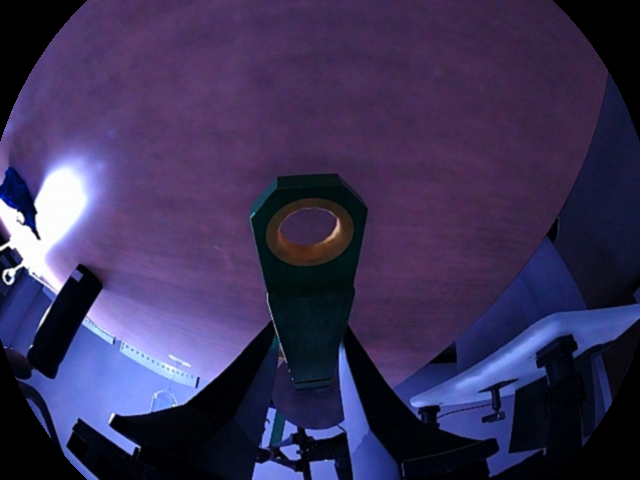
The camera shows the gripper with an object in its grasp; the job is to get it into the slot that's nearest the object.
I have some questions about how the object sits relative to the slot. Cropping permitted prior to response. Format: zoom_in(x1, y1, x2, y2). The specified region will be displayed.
zoom_in(250, 330, 350, 430)
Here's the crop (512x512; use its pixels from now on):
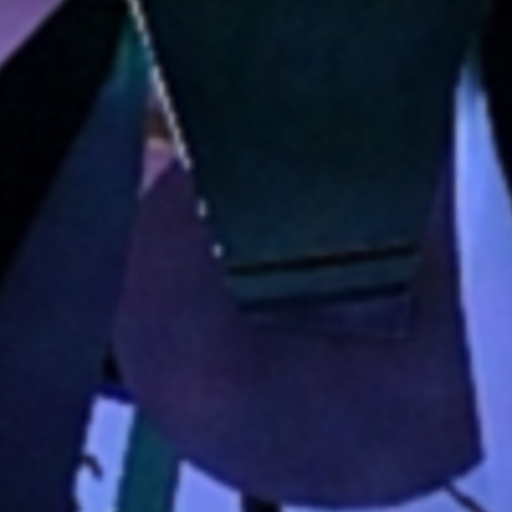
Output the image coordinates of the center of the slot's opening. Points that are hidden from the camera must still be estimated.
(327, 295)
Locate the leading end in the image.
(319, 273)
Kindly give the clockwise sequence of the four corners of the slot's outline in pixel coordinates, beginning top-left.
(254, 252), (413, 270), (404, 338), (242, 318)
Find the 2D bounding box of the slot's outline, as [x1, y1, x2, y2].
[242, 252, 413, 338]
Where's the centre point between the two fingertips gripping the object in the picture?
(319, 6)
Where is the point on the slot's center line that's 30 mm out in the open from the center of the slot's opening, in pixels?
(308, 260)
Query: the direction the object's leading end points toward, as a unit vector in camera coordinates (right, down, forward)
[-0.02, 0.75, 0.66]
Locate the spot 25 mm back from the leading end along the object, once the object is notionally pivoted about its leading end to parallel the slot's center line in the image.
(301, 239)
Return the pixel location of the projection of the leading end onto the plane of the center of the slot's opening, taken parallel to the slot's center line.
(328, 292)
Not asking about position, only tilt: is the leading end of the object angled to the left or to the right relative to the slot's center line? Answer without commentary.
left
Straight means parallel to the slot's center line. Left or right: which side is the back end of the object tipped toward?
Right
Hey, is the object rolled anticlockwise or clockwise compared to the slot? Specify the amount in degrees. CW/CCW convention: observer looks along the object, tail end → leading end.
16° anticlockwise
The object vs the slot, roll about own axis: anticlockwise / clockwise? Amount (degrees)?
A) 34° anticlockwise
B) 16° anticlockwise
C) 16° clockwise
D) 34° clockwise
B
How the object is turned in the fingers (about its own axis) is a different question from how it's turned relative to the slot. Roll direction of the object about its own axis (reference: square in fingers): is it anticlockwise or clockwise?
anticlockwise
